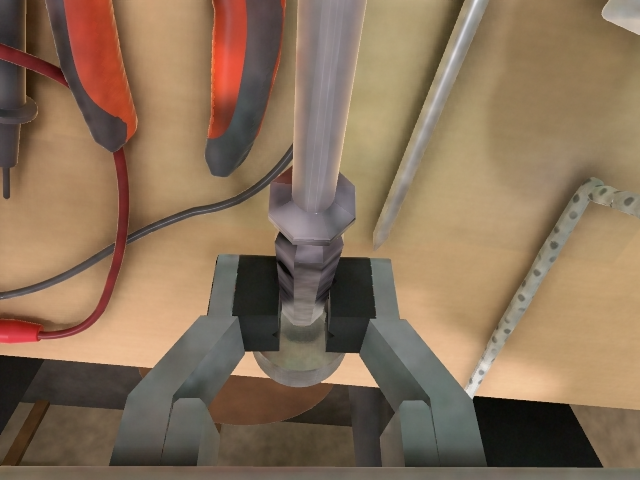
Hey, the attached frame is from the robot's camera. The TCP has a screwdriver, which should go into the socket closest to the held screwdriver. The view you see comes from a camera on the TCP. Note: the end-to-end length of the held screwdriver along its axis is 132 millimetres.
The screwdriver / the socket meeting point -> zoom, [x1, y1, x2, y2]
[210, 210, 380, 380]
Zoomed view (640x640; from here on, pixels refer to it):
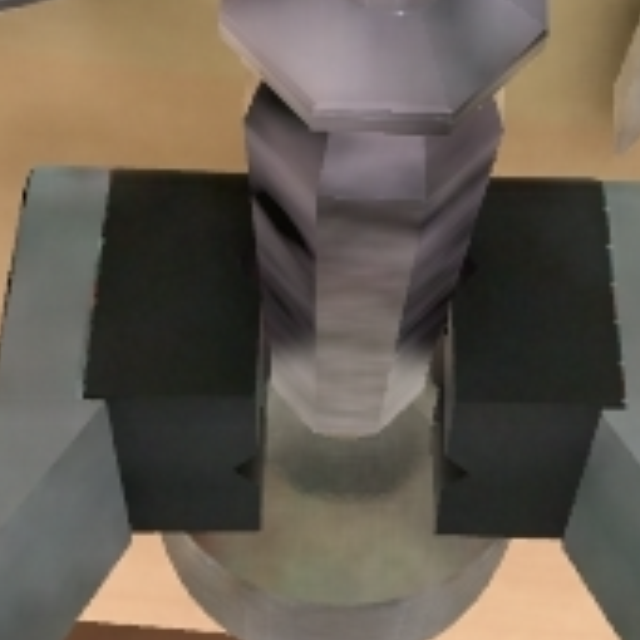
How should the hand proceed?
Swing the screwdriver's rear end 7.8 deg away from the viewer, pivoting on its leading end. Then guide it straight in.
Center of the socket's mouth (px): (345, 395)
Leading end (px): (346, 376)
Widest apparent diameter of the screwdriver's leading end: 128 px
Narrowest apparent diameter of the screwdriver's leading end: 126 px
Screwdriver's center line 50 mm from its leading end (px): (367, 166)
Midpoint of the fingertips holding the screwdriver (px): (356, 209)
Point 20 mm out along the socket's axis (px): (355, 299)
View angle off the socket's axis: 19.1 deg
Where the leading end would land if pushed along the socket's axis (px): (345, 390)
